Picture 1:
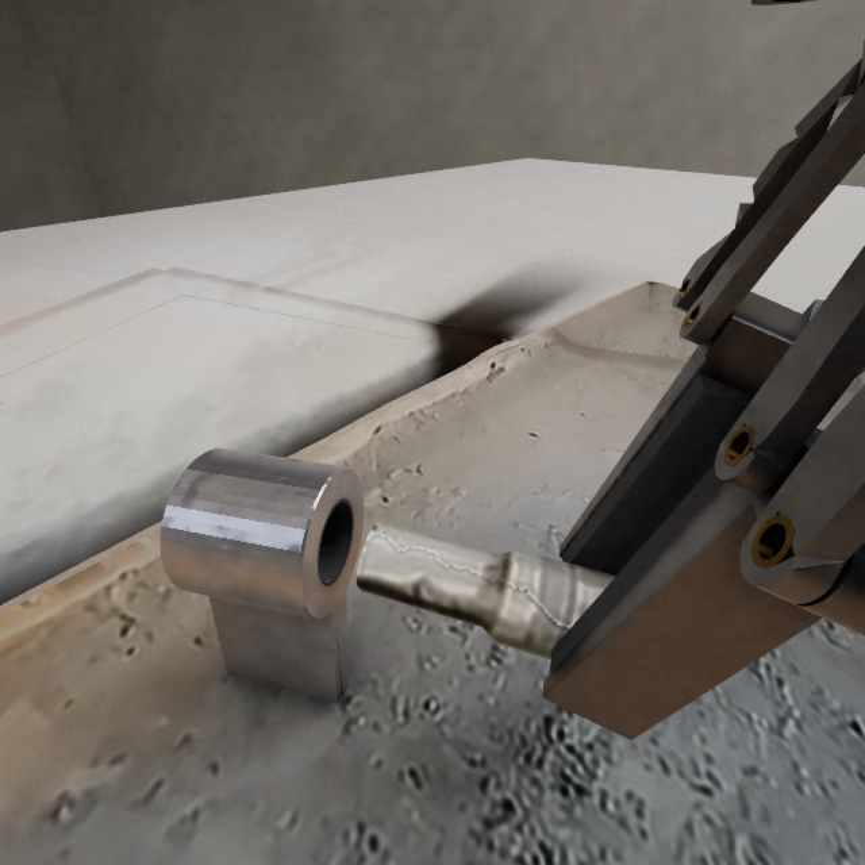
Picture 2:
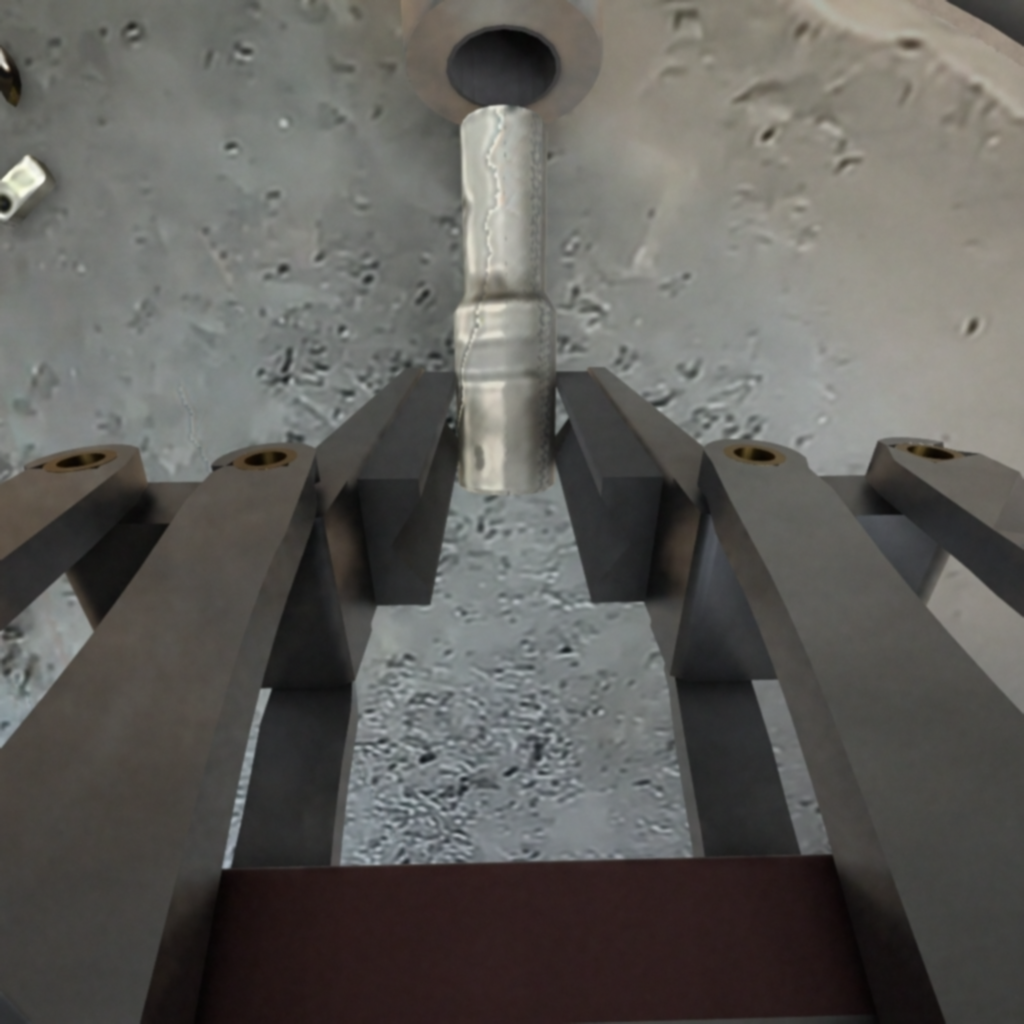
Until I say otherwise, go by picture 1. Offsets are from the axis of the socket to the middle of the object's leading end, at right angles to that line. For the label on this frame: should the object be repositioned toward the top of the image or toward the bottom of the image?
Top

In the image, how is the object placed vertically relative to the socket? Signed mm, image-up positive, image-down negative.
-1.8 mm

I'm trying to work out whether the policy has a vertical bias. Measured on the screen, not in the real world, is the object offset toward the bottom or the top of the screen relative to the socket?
Bottom

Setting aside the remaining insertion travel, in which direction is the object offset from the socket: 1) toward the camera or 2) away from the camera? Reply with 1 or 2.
2

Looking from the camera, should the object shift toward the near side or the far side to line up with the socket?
Near side

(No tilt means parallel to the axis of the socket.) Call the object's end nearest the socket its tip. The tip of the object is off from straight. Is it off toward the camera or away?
toward

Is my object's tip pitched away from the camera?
No.

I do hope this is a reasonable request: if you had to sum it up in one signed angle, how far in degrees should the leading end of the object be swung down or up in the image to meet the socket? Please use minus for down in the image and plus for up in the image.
-5°

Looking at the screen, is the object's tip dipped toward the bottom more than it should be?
No
